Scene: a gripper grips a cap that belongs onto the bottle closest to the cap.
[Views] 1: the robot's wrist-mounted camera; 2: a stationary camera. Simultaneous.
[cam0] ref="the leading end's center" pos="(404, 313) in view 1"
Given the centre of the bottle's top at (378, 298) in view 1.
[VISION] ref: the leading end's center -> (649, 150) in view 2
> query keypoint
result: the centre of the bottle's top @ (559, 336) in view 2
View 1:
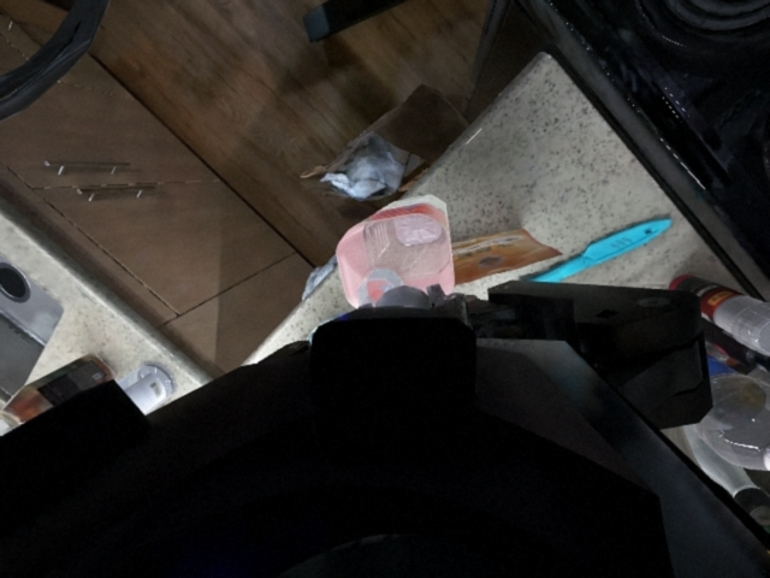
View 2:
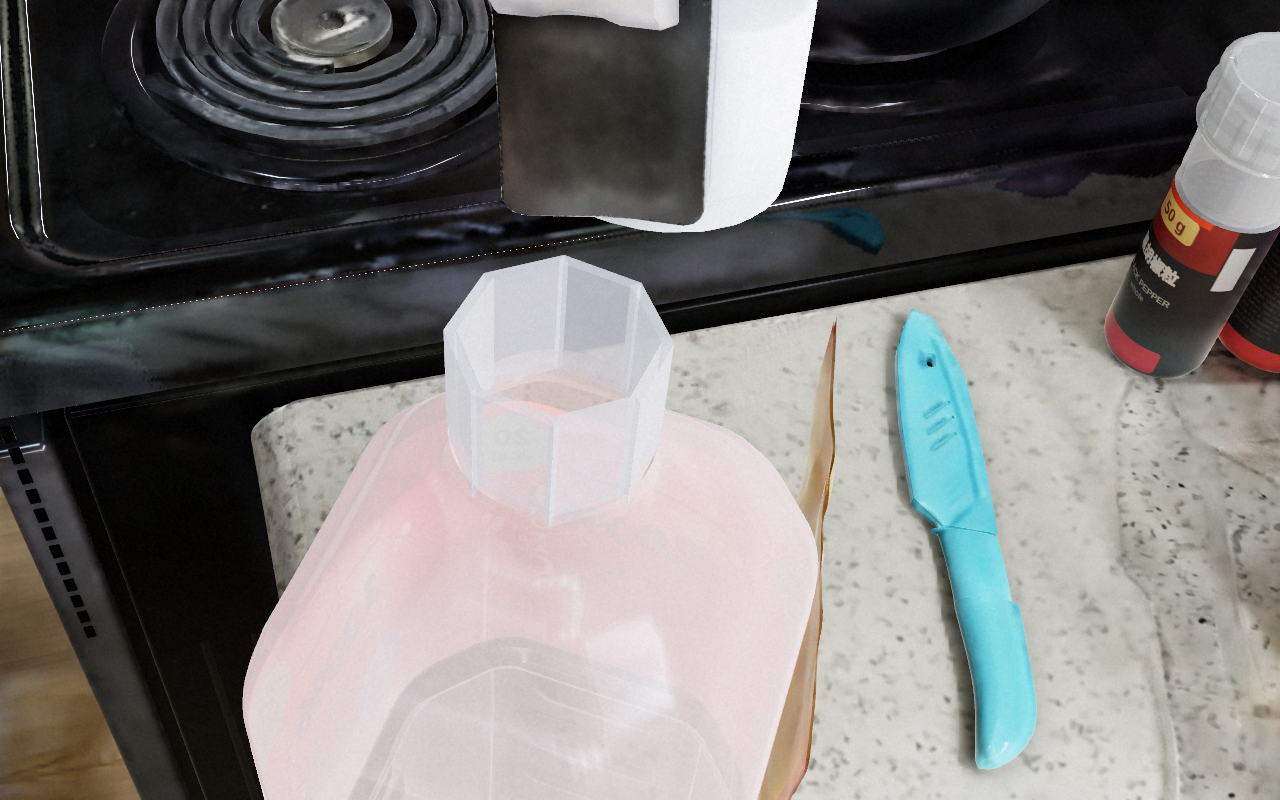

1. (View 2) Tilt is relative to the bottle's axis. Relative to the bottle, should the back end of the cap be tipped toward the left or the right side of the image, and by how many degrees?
Toward the left side, 4 degrees
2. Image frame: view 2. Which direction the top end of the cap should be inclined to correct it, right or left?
It should be inclined to the left.
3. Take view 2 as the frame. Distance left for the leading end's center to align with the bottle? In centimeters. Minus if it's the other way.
+0.87
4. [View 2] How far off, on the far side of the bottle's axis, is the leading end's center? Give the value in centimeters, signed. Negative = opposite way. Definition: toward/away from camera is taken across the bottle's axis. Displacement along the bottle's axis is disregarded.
+1.52
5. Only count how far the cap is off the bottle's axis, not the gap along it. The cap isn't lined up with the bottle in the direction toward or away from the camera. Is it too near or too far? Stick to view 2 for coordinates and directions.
Too far
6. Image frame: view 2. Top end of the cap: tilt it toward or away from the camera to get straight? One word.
toward
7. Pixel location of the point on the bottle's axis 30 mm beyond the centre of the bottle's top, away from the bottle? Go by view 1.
(367, 319)
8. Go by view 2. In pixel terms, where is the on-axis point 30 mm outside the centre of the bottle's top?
(569, 142)
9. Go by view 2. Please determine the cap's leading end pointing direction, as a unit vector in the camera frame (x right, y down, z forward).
[-0.15, 0.73, 0.67]
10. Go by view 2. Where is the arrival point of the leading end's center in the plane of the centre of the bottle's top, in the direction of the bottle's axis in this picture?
(637, 253)
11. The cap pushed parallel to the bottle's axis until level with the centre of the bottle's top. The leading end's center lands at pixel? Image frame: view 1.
(407, 301)
